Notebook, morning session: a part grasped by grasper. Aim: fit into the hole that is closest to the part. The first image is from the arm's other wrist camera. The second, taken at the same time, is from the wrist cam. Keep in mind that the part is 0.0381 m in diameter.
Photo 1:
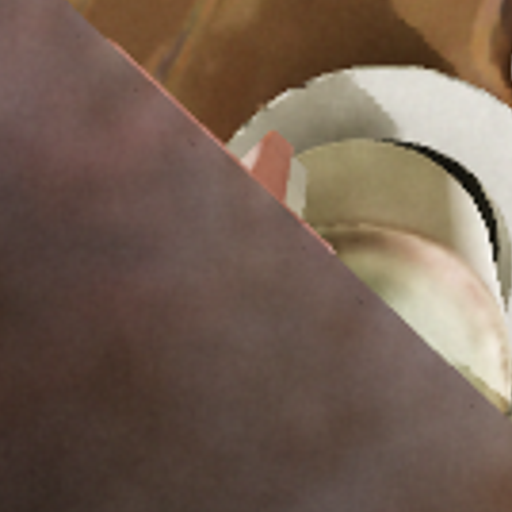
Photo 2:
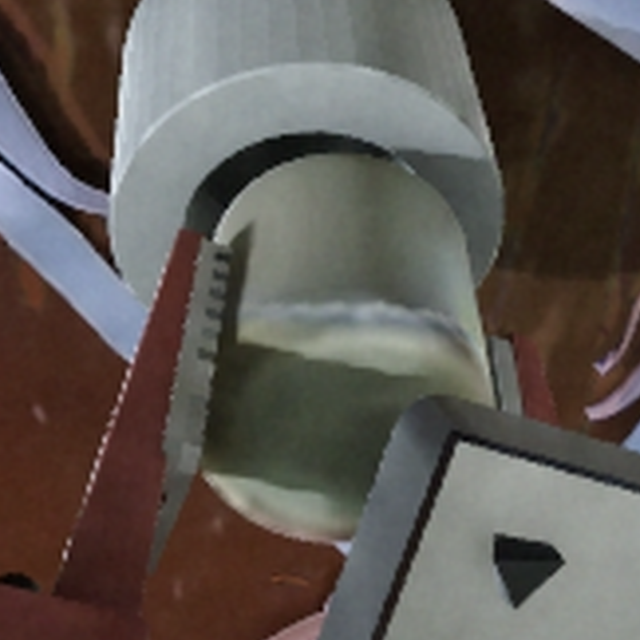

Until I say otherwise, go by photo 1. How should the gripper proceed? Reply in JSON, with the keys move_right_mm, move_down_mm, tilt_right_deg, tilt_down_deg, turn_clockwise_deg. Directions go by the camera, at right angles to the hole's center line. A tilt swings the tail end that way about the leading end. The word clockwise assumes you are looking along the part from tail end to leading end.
{"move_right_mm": 3.7, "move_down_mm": 1.6, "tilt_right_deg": 1, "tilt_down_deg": -11, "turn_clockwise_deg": 0}
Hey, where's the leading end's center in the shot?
[361, 264]
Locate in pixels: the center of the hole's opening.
[386, 268]
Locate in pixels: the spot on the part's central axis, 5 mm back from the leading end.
[360, 275]
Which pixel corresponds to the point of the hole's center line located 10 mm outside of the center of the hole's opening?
[386, 278]
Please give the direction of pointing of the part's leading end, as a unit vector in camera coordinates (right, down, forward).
[0.02, -0.30, 0.95]
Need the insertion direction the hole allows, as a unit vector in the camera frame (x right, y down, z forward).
[0.01, -0.11, 0.99]
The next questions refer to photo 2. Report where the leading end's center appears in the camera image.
[339, 263]
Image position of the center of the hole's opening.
[310, 235]
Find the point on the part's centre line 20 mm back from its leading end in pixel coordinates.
[340, 338]
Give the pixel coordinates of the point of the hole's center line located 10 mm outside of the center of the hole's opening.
[314, 279]
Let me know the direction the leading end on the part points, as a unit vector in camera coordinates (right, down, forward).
[-0.03, -0.56, 0.83]
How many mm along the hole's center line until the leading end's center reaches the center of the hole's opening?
6.8 mm
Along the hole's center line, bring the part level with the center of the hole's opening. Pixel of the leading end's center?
[336, 234]
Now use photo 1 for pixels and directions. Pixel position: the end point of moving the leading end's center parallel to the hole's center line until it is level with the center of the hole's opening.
[361, 258]
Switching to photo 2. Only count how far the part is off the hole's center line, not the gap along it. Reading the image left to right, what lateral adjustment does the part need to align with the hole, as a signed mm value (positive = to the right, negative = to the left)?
-4.1 mm
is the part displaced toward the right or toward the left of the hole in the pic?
toward the right
